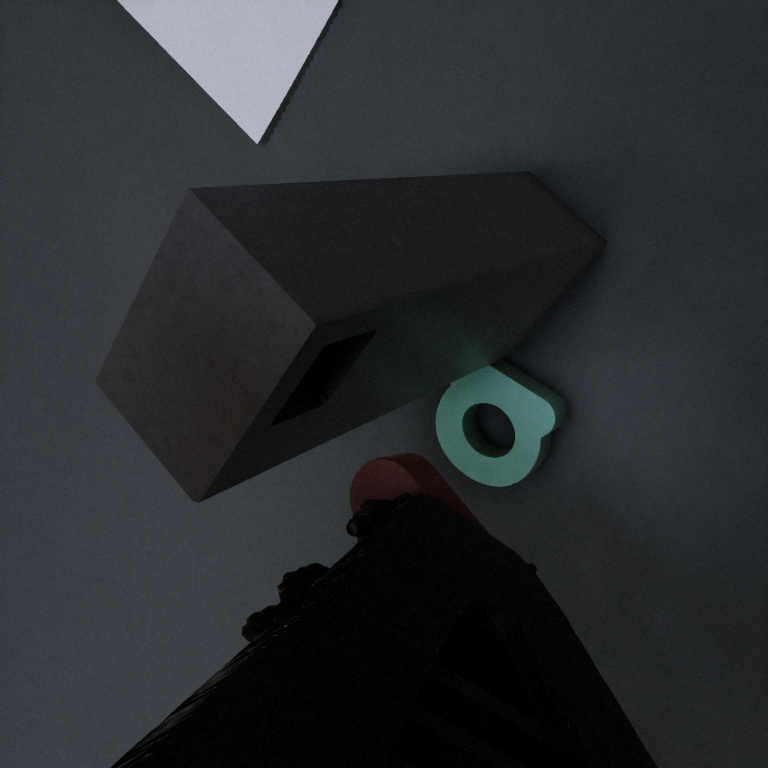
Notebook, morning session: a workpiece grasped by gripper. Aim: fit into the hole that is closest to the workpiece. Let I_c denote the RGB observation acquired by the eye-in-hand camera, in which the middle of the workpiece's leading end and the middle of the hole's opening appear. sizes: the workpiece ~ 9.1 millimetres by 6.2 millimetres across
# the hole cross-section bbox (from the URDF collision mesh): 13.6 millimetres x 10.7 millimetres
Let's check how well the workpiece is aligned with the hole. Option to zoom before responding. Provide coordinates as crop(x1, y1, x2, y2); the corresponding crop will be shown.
crop(230, 300, 470, 540)
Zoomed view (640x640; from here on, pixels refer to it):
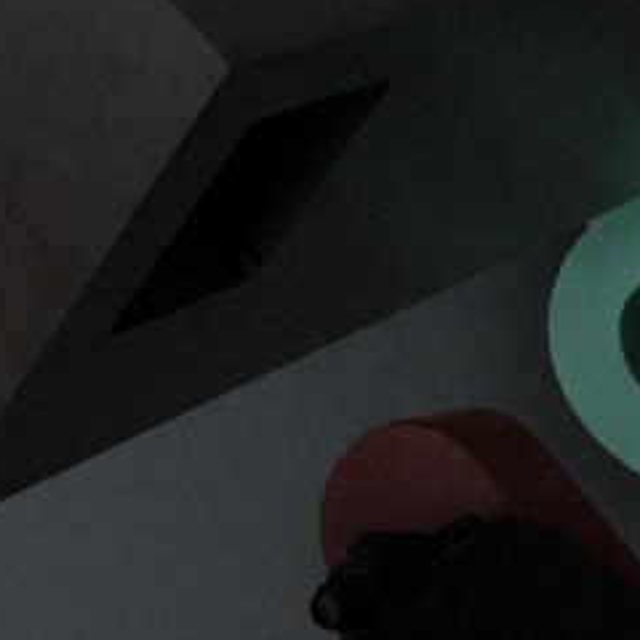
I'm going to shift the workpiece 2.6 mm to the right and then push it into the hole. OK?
Not yet. Tilt the workpiece's tail end 4.0° to the right and 5.9° further from the camera, pivoting on its leading end. Turn it 9.5° anticlockwise, as seen from its tail end. Then make that move, and guide it straight in.
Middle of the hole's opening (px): (251, 206)
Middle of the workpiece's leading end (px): (382, 440)
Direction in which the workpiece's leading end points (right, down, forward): [-0.60, -0.72, 0.35]
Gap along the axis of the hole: 11.5 mm
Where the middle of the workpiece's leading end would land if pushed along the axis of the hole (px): (206, 247)
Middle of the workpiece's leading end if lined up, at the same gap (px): (428, 398)
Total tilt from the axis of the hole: 7.2°
